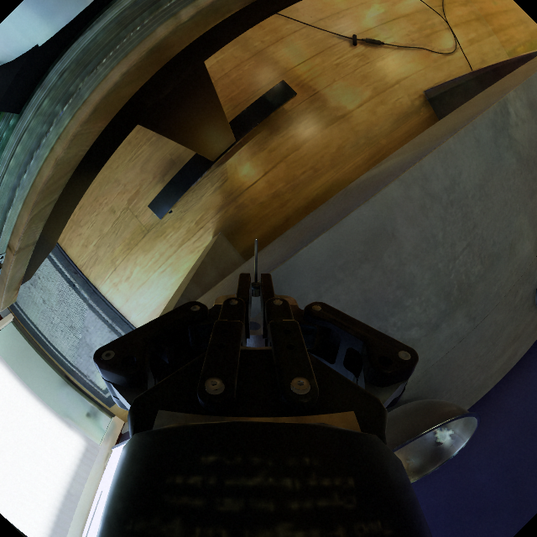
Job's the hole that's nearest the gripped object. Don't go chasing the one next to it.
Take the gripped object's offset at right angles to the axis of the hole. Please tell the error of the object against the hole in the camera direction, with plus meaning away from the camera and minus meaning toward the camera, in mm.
+3 mm

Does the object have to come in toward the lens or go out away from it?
in

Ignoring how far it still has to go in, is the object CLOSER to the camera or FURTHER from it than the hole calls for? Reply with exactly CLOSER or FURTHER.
FURTHER

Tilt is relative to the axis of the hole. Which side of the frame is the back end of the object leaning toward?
Left

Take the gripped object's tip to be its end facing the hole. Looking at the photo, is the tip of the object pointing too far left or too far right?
It's pointing too far right.
